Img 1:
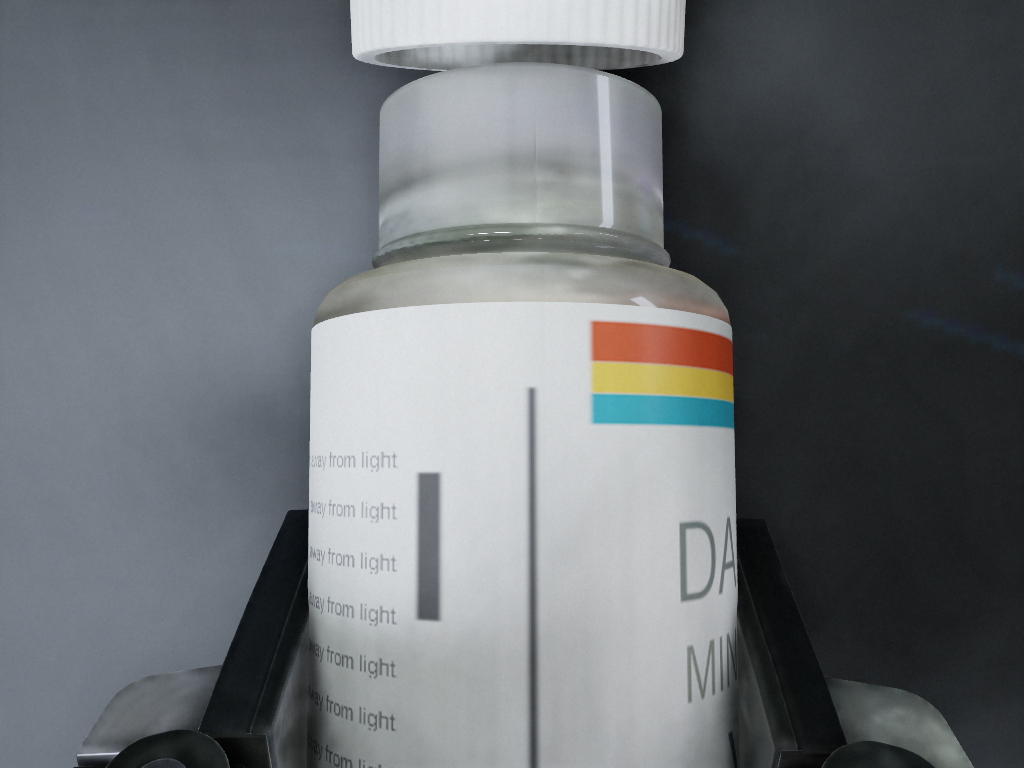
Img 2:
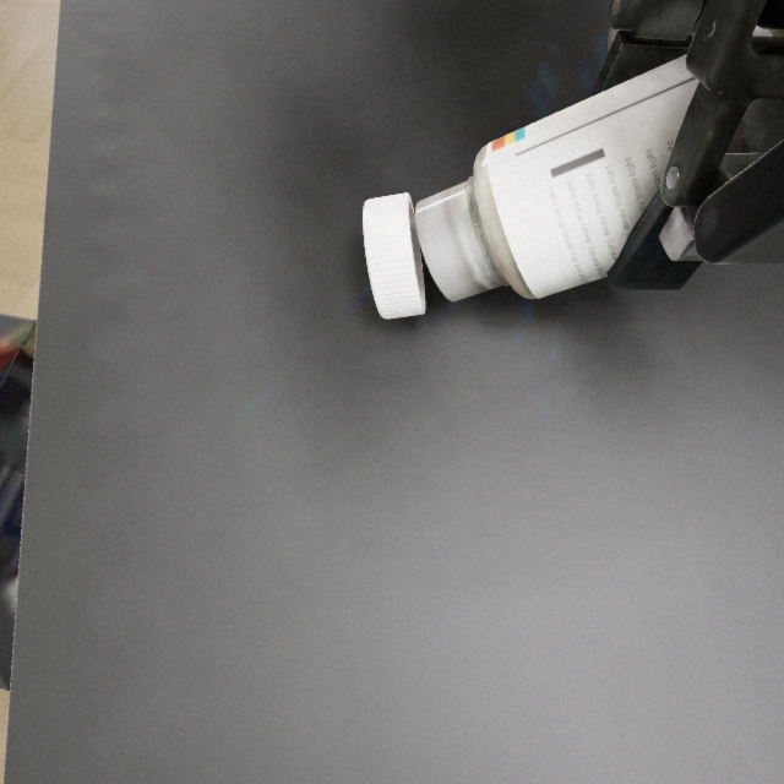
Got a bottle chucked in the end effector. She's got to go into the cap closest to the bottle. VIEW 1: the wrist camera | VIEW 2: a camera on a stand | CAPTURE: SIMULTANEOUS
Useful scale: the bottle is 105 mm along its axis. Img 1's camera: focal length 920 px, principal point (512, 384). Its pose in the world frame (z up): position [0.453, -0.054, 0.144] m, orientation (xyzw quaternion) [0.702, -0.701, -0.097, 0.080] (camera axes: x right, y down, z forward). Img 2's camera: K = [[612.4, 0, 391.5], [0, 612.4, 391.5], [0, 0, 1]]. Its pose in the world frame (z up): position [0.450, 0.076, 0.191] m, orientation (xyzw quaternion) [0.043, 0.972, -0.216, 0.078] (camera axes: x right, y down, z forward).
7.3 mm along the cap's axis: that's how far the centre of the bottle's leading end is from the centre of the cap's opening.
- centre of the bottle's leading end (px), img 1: (520, 121)
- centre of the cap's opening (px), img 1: (517, 59)
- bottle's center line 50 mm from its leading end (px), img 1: (522, 526)
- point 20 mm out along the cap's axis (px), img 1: (517, 225)
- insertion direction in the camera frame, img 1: [0.00, -0.97, -0.25]
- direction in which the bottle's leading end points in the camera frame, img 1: [0.00, -1.00, 0.08]
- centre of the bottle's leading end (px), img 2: (438, 251)
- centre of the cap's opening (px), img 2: (417, 254)
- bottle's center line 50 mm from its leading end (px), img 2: (590, 193)
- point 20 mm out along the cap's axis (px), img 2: (477, 245)
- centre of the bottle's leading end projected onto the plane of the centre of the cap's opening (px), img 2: (417, 254)
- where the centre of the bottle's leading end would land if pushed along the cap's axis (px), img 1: (520, 60)
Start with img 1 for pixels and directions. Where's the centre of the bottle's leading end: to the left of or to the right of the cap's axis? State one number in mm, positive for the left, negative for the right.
-0.4
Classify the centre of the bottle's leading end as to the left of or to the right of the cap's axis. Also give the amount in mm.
right, 0.4 mm
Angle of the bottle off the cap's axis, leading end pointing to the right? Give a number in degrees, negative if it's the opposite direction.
-0.3
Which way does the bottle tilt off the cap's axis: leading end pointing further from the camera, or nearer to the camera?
further
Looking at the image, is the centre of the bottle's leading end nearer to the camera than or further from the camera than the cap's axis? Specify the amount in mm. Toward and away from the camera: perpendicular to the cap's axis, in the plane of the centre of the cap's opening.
further, 0.7 mm
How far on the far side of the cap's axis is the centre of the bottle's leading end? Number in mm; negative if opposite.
0.7
